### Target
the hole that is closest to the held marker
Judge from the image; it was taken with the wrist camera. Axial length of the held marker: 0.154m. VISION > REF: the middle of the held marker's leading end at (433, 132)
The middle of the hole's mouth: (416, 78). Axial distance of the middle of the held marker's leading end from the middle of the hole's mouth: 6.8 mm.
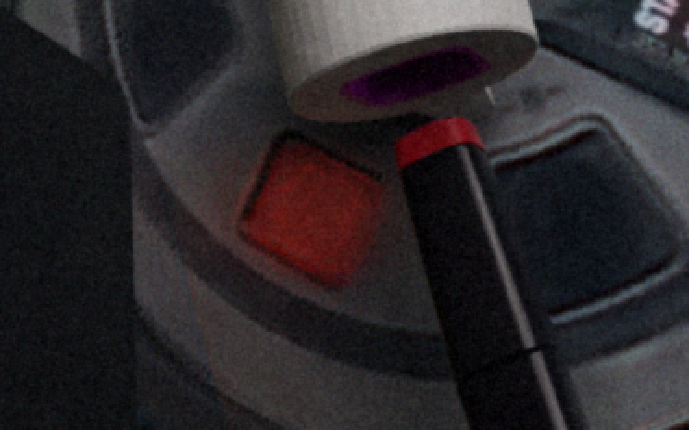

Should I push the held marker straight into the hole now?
No. Swing the held marker's back end 4° left and 5° away from the camera, pivoting on its leading end. Shift the held marker 8.5 mm towards the camera. Then push it straight in.
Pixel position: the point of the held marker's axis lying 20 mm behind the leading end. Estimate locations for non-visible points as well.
(473, 254)
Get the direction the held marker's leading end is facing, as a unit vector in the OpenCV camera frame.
[-0.32, -0.83, 0.45]
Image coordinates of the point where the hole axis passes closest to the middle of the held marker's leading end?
(427, 120)
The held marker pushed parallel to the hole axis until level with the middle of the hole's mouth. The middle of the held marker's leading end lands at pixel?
(423, 92)
